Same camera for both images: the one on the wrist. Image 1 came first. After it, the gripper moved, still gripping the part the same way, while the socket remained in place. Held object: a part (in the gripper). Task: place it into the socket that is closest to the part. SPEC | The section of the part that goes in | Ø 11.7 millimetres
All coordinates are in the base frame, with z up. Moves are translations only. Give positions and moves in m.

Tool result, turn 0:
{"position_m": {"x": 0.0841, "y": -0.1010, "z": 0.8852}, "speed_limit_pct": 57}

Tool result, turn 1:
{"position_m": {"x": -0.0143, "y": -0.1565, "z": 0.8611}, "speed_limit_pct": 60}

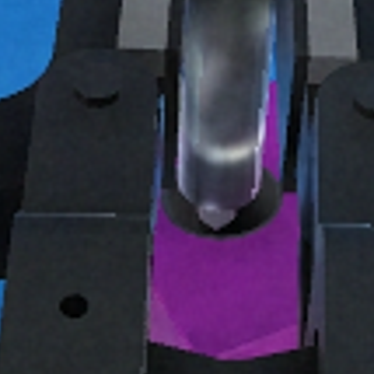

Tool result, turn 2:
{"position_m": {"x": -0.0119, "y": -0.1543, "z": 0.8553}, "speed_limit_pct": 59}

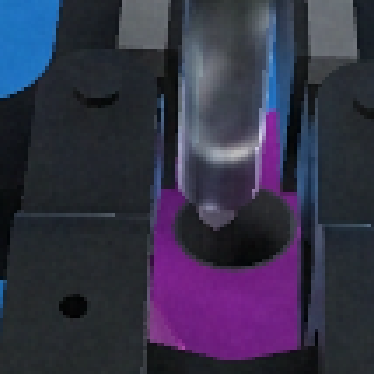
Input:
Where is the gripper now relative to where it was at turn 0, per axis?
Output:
{"x": -0.0960, "y": -0.0533, "z": -0.0299}

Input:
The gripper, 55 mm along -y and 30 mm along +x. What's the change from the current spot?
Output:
{"x": 0.0300, "y": -0.0550, "z": 0.0000}

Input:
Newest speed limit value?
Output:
59%
